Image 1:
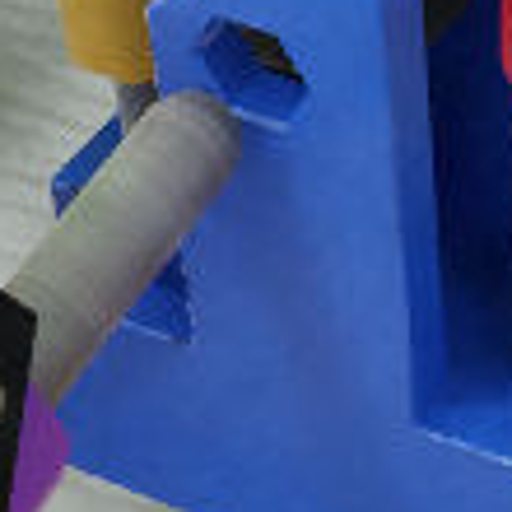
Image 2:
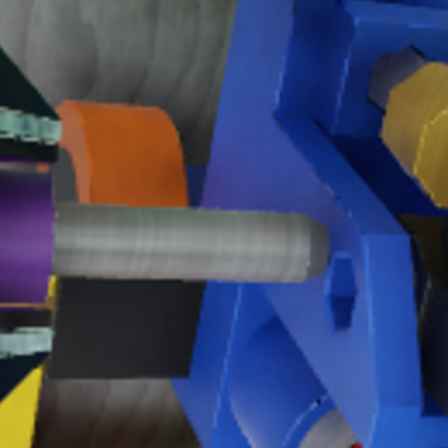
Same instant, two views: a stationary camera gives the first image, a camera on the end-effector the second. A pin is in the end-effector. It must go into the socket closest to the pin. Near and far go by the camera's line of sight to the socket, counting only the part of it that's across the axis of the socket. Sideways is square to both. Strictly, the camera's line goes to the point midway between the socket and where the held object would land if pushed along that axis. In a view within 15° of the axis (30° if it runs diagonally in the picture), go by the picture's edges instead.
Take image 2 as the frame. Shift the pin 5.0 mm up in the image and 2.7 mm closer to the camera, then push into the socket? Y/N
No. That move goes the wrong way. Tilt the pin's back end 4.2° closer to the camera, pivoting on its leading end. Shift the pin 5.0 mm down in the image and 2.7 mm closer to the camera. Then push it straight in.
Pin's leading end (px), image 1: (208, 119)
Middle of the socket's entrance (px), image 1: (250, 74)
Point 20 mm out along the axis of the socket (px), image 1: (95, 240)
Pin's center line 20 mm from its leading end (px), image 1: (63, 302)
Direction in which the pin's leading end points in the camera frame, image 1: [0.43, -0.61, 0.66]
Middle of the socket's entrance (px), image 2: (340, 292)
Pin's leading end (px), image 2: (322, 248)
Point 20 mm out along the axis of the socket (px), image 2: (164, 288)
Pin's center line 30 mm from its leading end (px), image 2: (47, 238)
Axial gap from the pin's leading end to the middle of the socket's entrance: 1.4 mm
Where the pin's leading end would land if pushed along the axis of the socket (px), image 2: (333, 249)
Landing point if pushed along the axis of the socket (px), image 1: (219, 109)
